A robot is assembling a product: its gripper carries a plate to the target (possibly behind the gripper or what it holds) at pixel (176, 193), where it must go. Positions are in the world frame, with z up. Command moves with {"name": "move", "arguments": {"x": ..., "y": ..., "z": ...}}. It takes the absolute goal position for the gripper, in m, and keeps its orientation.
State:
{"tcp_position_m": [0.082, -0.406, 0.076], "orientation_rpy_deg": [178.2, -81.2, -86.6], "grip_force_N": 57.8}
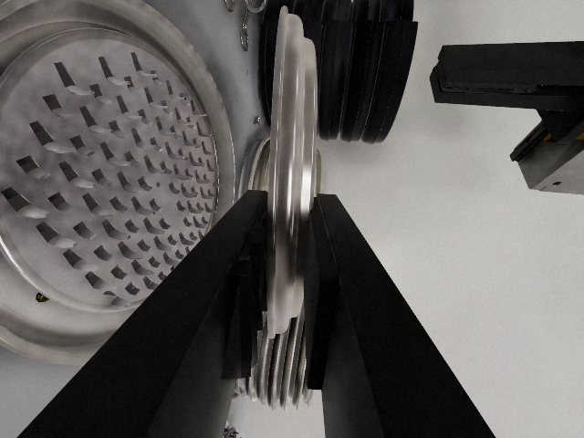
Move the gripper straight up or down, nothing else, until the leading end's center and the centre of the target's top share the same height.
{"name": "move", "arguments": {"x": 0.082, "y": -0.406, "z": 0.031}}
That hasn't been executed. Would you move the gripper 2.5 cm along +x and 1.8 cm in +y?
{"name": "move", "arguments": {"x": 0.107, "y": -0.388, "z": 0.076}}
